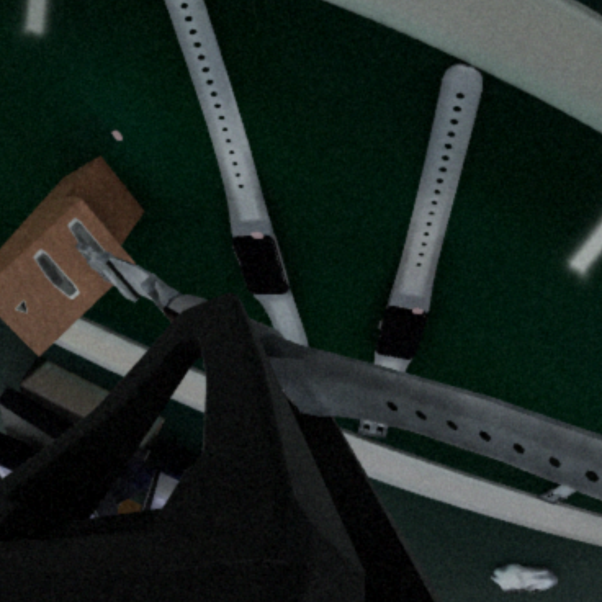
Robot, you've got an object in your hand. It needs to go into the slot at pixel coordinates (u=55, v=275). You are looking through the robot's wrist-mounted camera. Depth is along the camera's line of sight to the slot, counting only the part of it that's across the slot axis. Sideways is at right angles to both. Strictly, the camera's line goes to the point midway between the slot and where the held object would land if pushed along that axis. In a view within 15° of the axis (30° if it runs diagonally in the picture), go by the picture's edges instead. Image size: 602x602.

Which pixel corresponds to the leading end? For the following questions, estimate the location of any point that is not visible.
(90, 261)

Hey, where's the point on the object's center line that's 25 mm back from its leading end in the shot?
(111, 272)

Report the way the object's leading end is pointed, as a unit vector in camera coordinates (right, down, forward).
[-0.46, -0.07, 0.88]

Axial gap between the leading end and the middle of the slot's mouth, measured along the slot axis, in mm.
Hard to tell from this far: about 0 to 25 mm. A closer look would help.

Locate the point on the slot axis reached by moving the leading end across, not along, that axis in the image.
(66, 282)

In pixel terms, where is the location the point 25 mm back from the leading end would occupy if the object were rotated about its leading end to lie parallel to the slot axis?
(110, 270)

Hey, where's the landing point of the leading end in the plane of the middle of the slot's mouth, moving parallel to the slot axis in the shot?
(78, 256)

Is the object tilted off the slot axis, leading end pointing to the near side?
yes

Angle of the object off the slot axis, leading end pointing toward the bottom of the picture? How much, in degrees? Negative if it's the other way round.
-1

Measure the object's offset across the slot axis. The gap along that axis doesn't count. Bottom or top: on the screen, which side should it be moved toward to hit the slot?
bottom

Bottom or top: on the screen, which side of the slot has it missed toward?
top

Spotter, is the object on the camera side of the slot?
No
